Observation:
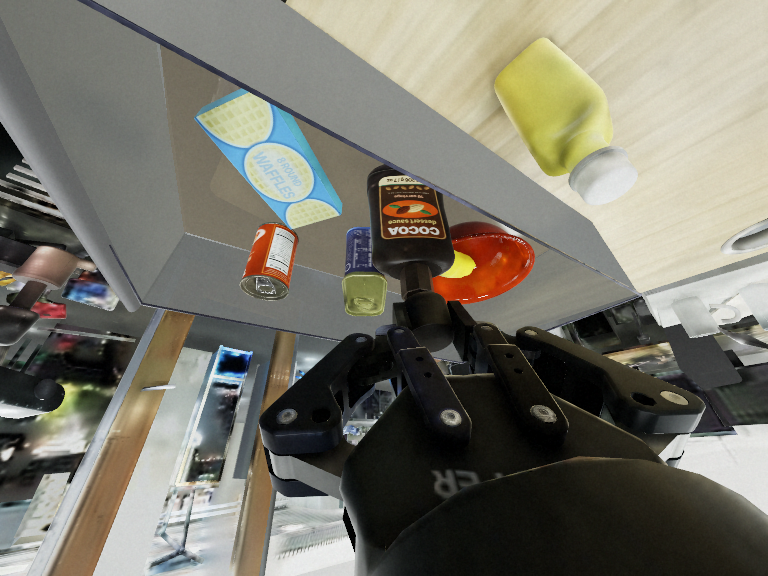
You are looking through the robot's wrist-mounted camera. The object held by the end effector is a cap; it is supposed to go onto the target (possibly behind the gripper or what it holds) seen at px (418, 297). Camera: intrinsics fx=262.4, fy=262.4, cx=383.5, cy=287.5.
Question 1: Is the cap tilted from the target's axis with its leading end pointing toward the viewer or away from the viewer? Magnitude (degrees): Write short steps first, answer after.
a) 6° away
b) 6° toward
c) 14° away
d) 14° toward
Leading end at (423, 307)
20 mm back along its center line: (428, 331)
If it were straight, that would be at (427, 335)
The difference has a component of 3.0 px toward the viewer
At about 0.62 px/mm, that's 3.0 / 0.62 = 4.8 mm
Its back end leans asin(4.8 / 20) = 14° that way, so its leading end points away from the viewer
Answer: c

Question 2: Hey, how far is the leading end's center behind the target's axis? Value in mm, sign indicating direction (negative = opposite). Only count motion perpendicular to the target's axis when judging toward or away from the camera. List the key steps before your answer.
Leading end at (423, 307), target at (418, 297)
Gap along the axis ≈ 17.9 mm
Pushed straight on, it lands at (420, 285)
Its miss has a component of 11.8 px toward the viewer
Scale that way ≈ 0.71 px/mm
Offset = 11.8 / 0.71 = 16.6 mm
Answer: -16.6

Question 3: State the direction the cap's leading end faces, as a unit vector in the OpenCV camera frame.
[-0.04, -0.68, 0.73]

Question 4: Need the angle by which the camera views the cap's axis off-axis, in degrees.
48°

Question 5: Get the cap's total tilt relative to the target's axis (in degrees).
14°
